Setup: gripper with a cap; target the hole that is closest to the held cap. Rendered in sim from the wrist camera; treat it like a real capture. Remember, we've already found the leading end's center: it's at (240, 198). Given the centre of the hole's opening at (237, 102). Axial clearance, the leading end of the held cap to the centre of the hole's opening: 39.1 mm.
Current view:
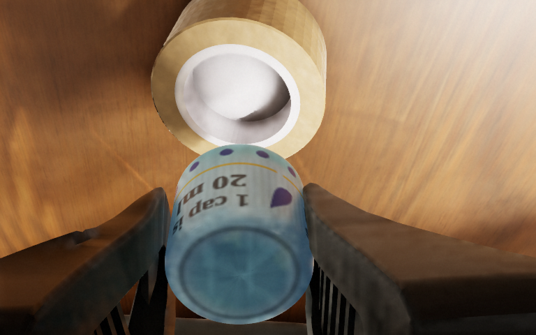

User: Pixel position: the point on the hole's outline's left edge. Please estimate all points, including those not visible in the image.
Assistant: (183, 88)
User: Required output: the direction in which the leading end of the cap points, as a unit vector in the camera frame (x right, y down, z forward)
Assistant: [-0.05, -0.48, 0.88]
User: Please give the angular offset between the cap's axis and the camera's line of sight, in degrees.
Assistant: 32
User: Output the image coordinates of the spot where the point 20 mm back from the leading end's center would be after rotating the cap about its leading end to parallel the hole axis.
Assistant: (228, 259)
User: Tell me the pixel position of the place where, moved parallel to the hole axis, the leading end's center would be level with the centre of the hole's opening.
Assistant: (258, 113)
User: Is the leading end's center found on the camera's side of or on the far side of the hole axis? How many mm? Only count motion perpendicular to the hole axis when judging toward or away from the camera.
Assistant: 2.4 mm to the far side
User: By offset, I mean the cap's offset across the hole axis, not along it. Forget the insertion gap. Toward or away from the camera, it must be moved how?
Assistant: Toward the camera
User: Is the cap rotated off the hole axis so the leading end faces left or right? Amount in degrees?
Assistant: 5° left
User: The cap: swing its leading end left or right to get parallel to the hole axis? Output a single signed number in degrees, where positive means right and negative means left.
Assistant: 5
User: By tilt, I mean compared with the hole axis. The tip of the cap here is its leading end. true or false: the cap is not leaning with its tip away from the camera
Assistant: false
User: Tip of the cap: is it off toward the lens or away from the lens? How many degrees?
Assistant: Away from the lens, 15°
